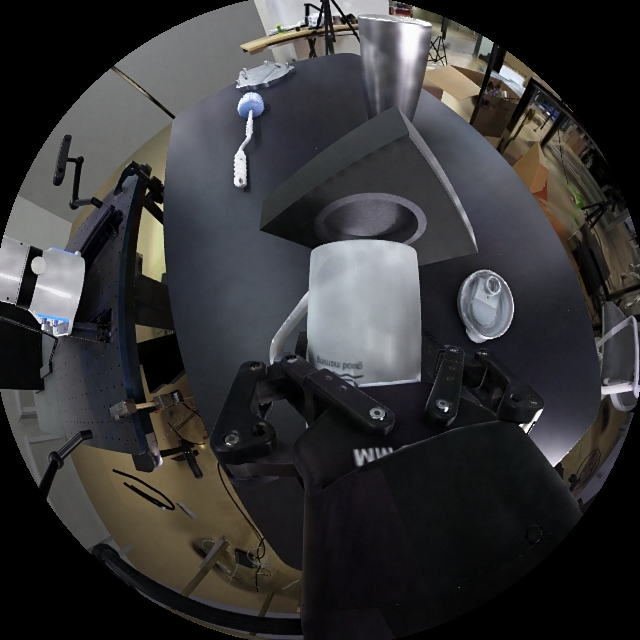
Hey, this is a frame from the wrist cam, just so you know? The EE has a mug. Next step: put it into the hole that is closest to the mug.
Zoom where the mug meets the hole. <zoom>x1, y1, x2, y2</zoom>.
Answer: <zoom>180, 110, 510, 440</zoom>
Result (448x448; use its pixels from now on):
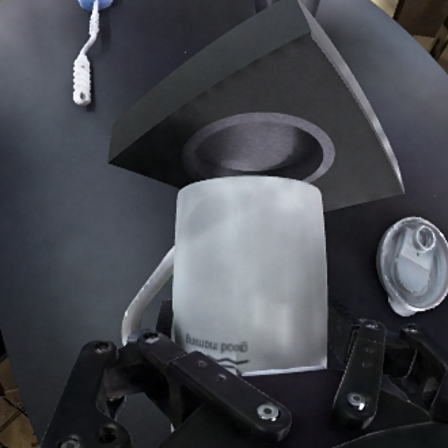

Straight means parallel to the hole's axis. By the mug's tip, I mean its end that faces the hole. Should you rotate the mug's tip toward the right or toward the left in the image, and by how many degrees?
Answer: Toward the left, 2.5°

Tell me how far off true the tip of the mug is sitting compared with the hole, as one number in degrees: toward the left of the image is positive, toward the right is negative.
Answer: -2.5°

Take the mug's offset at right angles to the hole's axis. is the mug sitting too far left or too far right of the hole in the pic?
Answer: too far left

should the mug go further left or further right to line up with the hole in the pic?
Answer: further right

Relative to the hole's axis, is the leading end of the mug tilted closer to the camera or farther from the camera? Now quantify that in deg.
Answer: 14.5° closer

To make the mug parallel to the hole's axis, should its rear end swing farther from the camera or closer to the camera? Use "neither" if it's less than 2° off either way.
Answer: Closer

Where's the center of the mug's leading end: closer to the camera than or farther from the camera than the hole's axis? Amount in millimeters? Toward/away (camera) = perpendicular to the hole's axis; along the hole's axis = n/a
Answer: 12.3 mm closer

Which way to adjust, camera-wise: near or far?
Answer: Far.

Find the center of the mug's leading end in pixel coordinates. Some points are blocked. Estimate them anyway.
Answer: (249, 191)

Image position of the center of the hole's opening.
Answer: (259, 161)

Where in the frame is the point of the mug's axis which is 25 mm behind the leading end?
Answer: (251, 241)

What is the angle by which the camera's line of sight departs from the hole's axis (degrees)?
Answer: 59.5

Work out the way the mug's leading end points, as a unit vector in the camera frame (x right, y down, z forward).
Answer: [-0.02, -0.99, -0.12]

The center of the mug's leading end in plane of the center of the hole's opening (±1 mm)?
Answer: No

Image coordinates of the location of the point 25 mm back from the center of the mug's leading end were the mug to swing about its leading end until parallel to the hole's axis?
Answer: (253, 239)

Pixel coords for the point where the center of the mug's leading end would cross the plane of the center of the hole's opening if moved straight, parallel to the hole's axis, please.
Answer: (246, 150)
